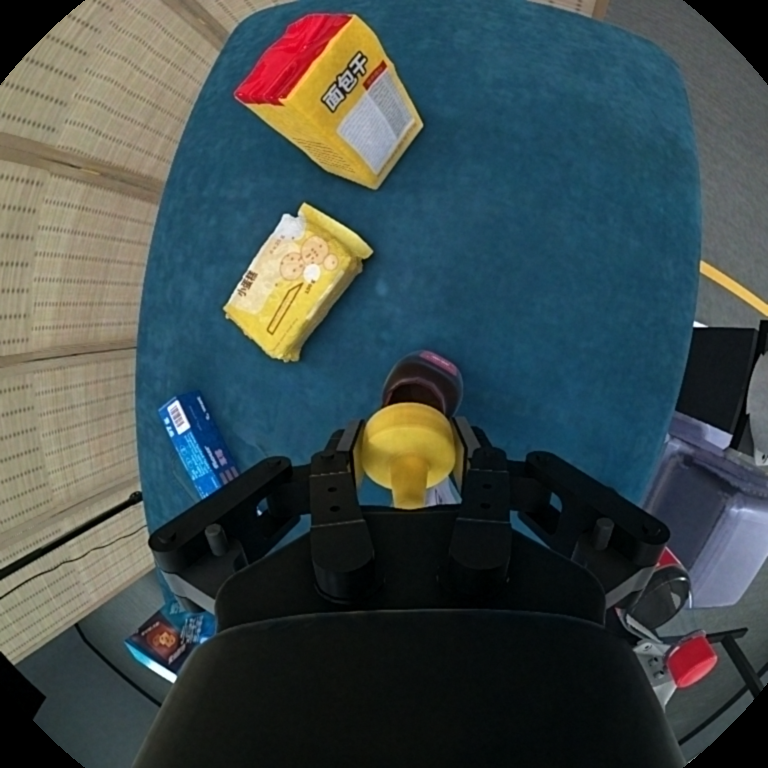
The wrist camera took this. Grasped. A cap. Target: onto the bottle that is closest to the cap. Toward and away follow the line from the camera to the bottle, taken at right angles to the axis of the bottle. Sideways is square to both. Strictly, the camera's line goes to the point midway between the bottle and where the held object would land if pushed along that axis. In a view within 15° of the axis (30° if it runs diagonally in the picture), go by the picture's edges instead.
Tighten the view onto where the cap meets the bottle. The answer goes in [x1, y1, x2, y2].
[300, 330, 480, 510]
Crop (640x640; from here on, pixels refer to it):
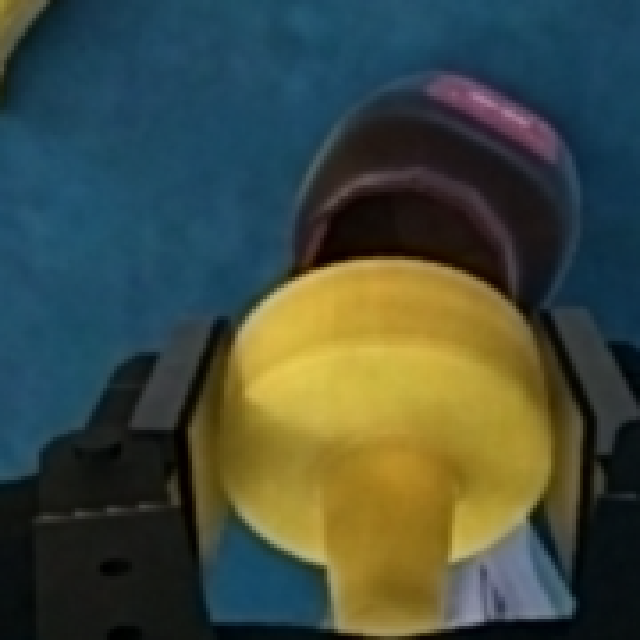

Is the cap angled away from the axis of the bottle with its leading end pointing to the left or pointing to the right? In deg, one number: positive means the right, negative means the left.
-18

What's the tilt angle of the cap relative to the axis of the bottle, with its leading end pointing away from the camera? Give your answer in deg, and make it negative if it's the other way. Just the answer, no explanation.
-19

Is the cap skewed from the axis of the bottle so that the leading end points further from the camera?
no

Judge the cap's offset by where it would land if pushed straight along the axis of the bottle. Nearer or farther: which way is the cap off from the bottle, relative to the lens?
Farther
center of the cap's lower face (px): (384, 383)
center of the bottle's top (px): (400, 292)
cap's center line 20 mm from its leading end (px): (386, 496)
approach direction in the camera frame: [0.21, -0.15, 0.97]
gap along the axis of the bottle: 31.4 mm
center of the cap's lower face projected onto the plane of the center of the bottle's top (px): (412, 321)
